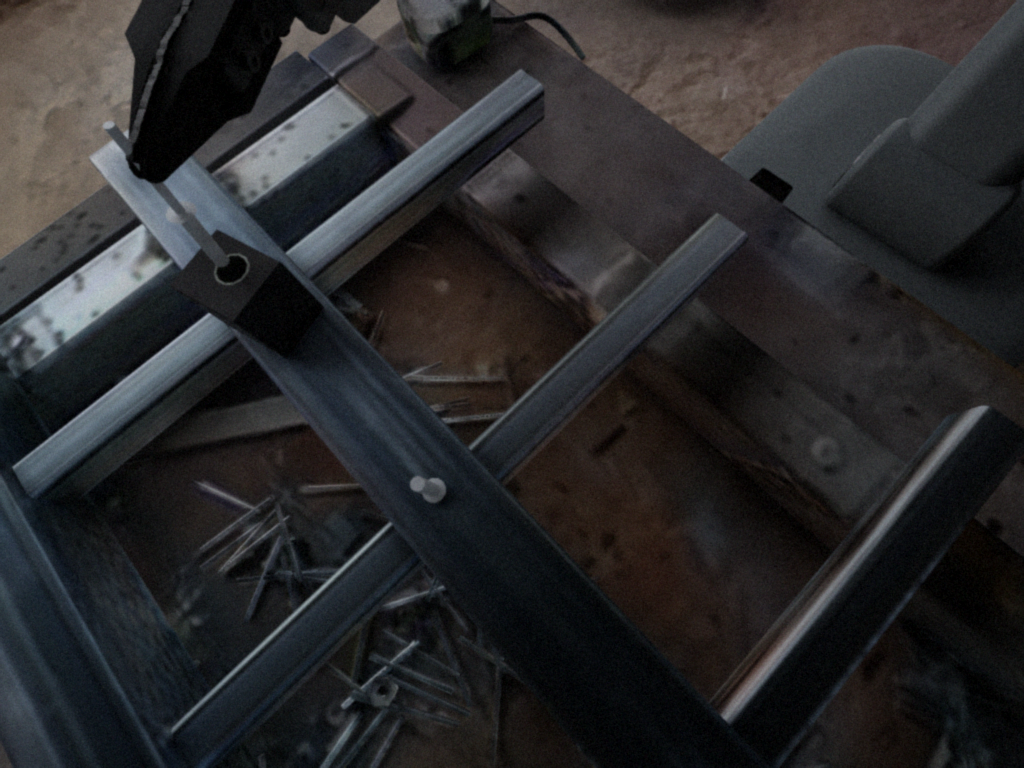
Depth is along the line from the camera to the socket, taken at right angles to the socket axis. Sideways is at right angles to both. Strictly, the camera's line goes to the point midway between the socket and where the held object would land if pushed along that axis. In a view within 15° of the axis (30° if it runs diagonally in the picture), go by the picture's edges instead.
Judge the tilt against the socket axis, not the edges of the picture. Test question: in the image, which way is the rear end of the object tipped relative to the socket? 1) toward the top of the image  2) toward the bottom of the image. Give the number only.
1

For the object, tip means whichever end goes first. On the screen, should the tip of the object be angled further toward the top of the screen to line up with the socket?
Yes

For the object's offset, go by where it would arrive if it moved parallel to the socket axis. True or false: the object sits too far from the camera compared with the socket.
True
